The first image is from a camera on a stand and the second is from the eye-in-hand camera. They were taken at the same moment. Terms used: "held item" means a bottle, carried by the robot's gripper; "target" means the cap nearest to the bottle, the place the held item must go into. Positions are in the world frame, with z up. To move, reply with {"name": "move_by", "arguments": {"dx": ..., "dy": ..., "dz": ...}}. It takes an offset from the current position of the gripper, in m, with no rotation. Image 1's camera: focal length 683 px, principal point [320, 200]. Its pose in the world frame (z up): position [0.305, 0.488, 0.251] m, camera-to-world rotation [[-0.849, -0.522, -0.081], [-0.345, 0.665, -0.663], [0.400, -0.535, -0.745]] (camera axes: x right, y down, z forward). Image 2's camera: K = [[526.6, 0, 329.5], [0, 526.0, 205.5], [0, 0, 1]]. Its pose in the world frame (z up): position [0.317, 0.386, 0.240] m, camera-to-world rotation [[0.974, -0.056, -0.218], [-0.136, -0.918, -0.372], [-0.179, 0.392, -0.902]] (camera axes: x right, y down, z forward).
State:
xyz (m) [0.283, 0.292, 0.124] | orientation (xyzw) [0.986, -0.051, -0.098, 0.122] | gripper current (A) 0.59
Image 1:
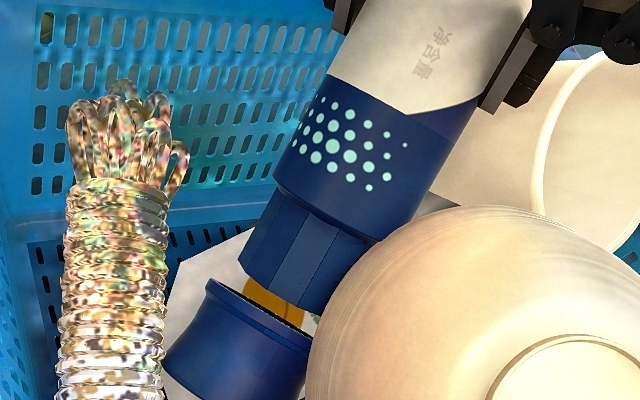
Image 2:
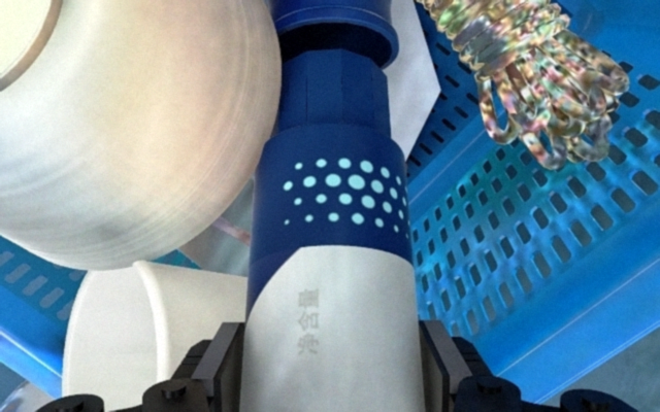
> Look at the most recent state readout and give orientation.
[0.986, -0.051, -0.098, 0.122]
